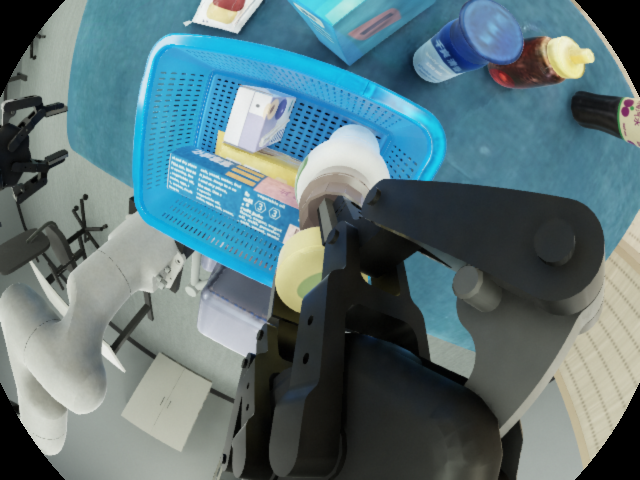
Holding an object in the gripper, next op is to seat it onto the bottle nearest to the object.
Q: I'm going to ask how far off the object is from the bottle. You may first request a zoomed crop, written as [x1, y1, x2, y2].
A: [230, 110, 430, 310]
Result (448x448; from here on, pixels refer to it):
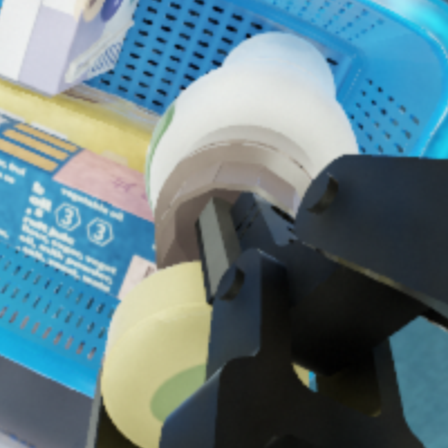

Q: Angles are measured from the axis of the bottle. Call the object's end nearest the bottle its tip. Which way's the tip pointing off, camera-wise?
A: Away from the camera.

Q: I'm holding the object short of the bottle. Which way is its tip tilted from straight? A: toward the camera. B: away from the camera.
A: B

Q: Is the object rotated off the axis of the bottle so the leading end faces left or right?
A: left

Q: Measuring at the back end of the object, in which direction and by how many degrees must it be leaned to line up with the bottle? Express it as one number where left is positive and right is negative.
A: +12.5°

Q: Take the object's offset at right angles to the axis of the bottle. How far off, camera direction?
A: 16.1 mm too far from the camera.

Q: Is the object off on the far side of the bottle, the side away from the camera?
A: Yes
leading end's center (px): (201, 341)
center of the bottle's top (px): (230, 256)
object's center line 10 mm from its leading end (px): (204, 370)
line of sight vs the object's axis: 35.7°
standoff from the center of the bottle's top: 10.7 mm
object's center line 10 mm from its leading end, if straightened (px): (193, 370)
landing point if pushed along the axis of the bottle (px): (209, 314)
